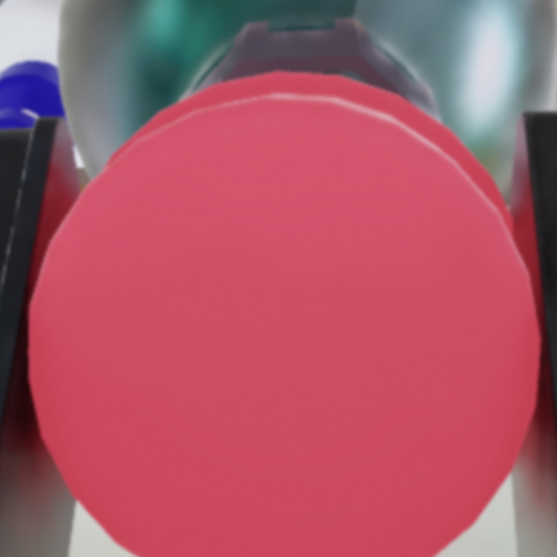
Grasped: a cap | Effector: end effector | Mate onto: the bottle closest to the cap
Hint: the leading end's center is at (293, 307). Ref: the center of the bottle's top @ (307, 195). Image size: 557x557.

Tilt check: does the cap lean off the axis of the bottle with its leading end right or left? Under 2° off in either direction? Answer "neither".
neither

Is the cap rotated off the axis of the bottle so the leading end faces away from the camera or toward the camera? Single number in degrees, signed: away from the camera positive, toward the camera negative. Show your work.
If it were straight, the cap would be seen about 21° from end-on
It's seen about 9° from end-on
Its rear end leans 21 - 9 = 12° toward the camera, so its leading end points away from the camera
Answer: 12

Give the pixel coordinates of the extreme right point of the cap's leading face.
(529, 318)

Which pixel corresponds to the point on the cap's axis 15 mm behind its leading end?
(284, 342)

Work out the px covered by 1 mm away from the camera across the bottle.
11.0

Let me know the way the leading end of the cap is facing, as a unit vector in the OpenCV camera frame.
[0.05, -0.12, 0.99]

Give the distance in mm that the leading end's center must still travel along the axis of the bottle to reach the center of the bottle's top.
27.0 mm

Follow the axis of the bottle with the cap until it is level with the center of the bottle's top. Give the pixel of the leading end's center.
(299, 194)
